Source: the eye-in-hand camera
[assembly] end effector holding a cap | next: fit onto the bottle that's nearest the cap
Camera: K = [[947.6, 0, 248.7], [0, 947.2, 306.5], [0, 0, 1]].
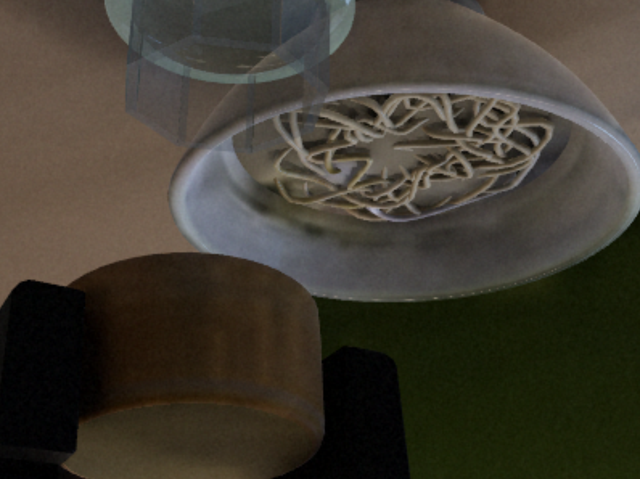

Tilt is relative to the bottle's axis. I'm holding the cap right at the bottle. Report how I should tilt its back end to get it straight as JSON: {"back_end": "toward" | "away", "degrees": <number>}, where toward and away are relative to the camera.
{"back_end": "away", "degrees": 8}
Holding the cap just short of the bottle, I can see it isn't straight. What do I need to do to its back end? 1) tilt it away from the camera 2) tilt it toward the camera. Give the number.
1
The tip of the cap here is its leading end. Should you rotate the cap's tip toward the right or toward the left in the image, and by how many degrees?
Toward the right, 5°
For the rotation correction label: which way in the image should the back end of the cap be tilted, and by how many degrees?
Left, 5°
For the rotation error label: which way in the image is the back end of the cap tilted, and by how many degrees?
Right, 5°
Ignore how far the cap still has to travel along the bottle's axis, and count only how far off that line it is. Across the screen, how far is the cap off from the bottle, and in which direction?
2.9 mm to the left
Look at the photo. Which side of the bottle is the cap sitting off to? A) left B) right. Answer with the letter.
A
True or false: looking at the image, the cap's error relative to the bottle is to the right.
False
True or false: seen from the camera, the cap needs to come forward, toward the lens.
True
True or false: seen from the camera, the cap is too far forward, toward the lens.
False
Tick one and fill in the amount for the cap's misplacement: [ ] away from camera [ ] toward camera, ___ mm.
Away from camera, 5.1 mm
